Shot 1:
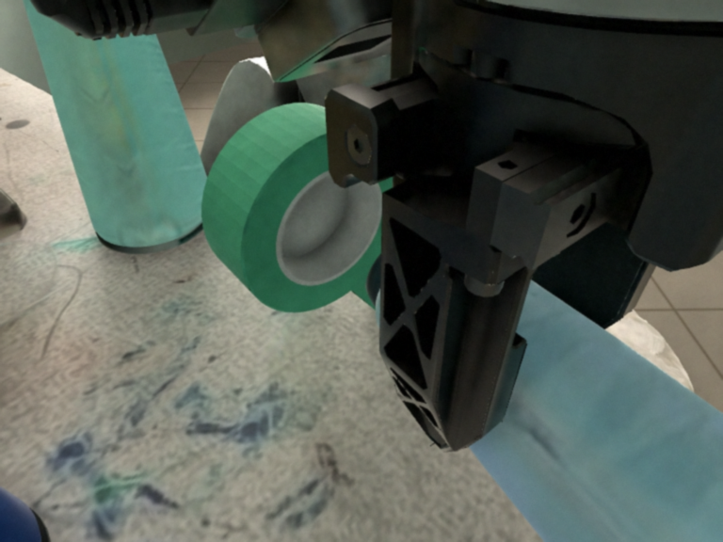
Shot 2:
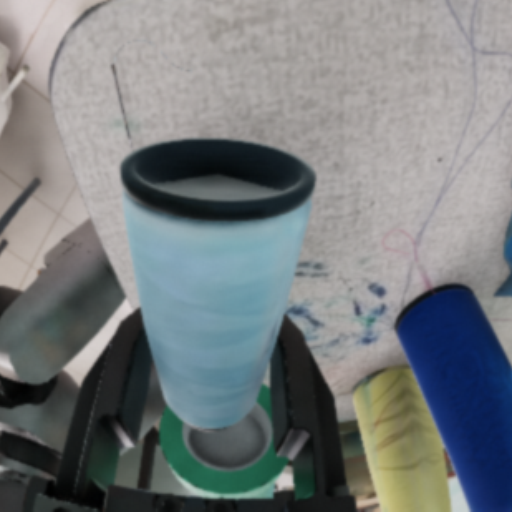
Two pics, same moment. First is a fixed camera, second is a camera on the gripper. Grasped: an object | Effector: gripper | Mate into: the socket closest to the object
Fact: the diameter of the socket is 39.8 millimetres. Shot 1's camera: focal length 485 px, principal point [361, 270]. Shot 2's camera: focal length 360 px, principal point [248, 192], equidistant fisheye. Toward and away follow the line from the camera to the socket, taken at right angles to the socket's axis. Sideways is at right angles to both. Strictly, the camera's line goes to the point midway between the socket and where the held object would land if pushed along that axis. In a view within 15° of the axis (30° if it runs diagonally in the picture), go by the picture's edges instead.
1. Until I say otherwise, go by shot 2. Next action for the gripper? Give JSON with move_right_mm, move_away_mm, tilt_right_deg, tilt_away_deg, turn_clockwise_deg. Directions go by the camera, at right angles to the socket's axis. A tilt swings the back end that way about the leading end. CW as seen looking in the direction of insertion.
{"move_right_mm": 7.5, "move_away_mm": -3.5, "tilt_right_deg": -2, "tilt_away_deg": -9, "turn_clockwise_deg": 0}
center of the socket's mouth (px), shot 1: [333, 228]
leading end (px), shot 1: [400, 262]
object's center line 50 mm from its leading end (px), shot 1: [526, 381]
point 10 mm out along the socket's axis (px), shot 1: [352, 243]
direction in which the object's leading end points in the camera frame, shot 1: [-0.61, -0.62, 0.49]
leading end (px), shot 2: [210, 405]
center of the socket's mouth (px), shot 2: [227, 430]
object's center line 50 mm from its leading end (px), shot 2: [211, 326]
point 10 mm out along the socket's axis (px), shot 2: [227, 423]
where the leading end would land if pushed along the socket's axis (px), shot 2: [211, 424]
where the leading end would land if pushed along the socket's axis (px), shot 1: [351, 227]
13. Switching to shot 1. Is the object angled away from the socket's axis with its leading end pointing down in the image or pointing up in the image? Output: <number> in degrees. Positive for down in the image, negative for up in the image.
-7
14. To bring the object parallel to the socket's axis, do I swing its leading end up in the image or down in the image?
down
